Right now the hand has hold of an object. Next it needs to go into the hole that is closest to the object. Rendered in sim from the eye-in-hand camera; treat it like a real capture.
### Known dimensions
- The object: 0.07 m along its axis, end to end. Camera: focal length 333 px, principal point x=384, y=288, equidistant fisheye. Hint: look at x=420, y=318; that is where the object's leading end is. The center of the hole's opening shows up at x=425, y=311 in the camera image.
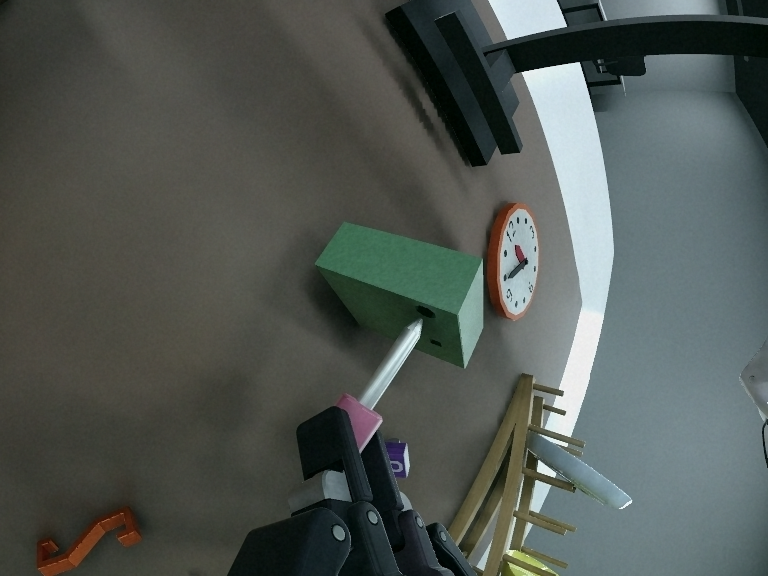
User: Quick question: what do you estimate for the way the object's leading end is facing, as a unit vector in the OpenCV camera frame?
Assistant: [0.55, -0.79, 0.27]
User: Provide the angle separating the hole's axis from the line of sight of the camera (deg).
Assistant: 69°
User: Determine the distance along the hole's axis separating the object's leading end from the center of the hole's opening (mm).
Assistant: 1.2 mm
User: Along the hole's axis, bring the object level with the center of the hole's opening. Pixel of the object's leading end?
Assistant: x=422, y=316
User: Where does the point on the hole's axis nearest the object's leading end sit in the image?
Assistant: x=424, y=314
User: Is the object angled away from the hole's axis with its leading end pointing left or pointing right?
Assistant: Right
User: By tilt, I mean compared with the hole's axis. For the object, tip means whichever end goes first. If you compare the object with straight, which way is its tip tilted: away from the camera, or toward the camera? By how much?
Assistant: Toward the camera, 5 degrees
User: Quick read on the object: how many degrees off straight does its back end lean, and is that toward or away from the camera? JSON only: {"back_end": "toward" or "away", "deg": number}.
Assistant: {"back_end": "away", "deg": 5}
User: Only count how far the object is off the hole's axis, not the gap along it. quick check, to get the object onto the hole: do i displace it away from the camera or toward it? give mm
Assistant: toward the camera, 6.3 mm
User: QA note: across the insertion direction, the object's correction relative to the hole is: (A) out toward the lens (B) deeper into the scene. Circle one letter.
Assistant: A
